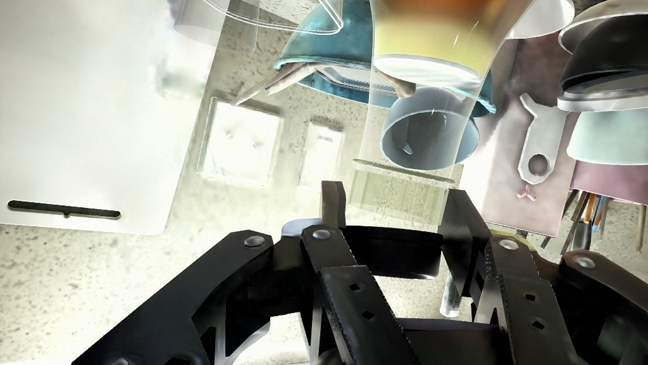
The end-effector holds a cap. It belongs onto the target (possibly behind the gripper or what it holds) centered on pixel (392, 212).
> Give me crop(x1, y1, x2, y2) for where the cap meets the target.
crop(290, 140, 470, 320)
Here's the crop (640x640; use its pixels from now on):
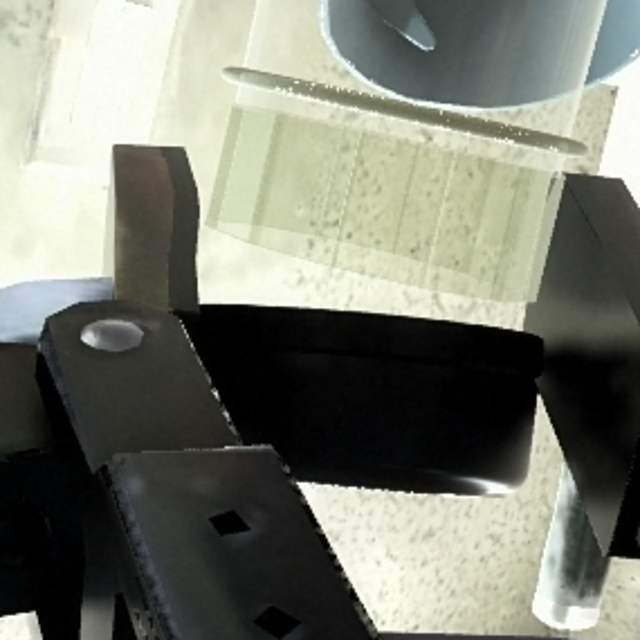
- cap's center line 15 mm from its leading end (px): (339, 470)
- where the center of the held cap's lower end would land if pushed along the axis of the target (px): (364, 259)
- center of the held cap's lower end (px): (349, 323)

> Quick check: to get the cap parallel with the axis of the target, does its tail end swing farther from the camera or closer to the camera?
farther

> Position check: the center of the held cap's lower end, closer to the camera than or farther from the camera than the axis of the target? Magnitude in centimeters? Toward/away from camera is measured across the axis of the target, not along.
Unclear from this view: somewhere between 1.0 cm closer and 0.2 cm farther. A closer look or another angle would help.

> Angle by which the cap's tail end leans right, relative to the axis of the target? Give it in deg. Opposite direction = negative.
9
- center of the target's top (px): (364, 258)

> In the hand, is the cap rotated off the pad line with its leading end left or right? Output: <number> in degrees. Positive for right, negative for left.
1
